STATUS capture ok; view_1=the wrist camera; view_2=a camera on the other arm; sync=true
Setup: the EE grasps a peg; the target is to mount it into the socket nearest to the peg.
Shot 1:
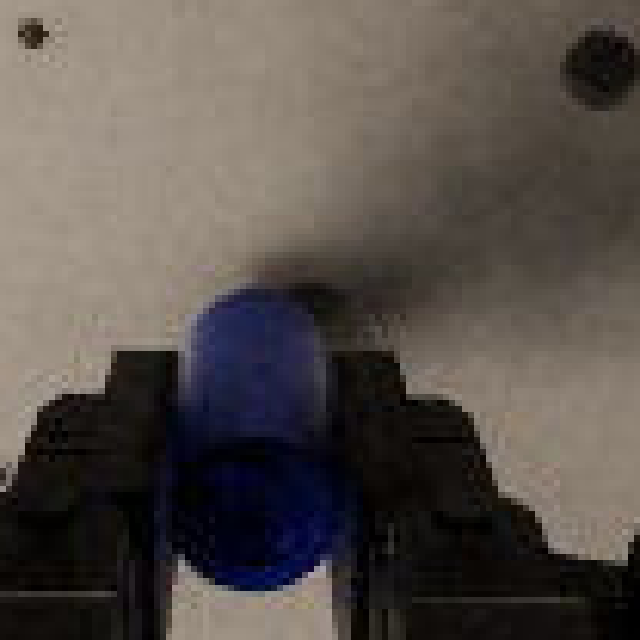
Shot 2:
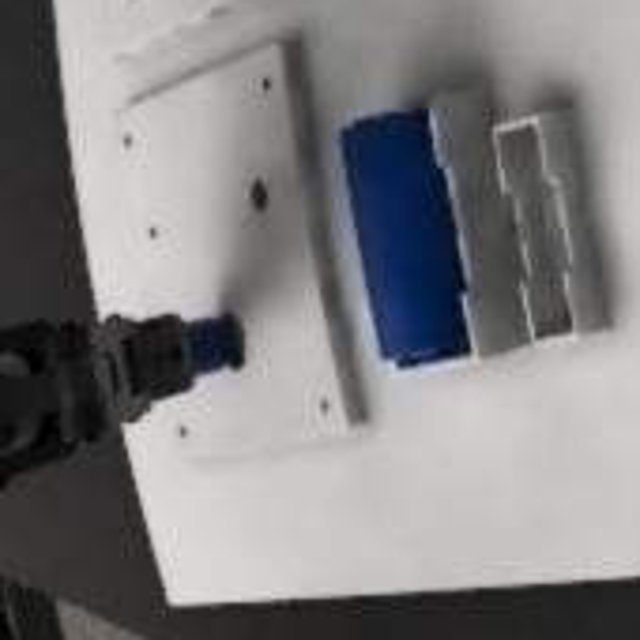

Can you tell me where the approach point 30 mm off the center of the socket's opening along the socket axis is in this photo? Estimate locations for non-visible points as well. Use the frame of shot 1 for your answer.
[252, 448]

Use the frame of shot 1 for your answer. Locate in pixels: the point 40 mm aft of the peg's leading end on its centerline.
[253, 480]

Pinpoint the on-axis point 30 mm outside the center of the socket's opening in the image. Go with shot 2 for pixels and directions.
[157, 362]

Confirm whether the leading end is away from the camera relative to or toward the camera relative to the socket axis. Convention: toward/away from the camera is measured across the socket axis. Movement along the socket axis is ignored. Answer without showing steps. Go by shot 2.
Away

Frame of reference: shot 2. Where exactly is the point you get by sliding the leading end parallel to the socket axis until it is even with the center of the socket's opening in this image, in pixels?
[219, 342]

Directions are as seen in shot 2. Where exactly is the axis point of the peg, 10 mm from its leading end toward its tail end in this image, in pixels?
[193, 348]

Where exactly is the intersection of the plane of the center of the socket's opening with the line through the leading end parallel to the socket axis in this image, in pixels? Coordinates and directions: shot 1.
[261, 342]

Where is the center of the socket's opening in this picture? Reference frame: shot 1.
[317, 351]

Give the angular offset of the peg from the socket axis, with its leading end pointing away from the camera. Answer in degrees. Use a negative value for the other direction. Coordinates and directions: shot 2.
15

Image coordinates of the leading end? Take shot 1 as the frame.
[255, 350]

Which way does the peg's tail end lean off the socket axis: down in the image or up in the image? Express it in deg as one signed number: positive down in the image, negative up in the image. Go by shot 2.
-2

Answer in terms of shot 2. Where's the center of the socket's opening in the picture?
[231, 340]

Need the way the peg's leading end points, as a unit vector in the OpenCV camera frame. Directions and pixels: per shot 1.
[0.00, -0.24, 0.97]

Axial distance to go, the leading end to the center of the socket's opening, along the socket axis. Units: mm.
3 mm

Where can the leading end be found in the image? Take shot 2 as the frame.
[212, 344]
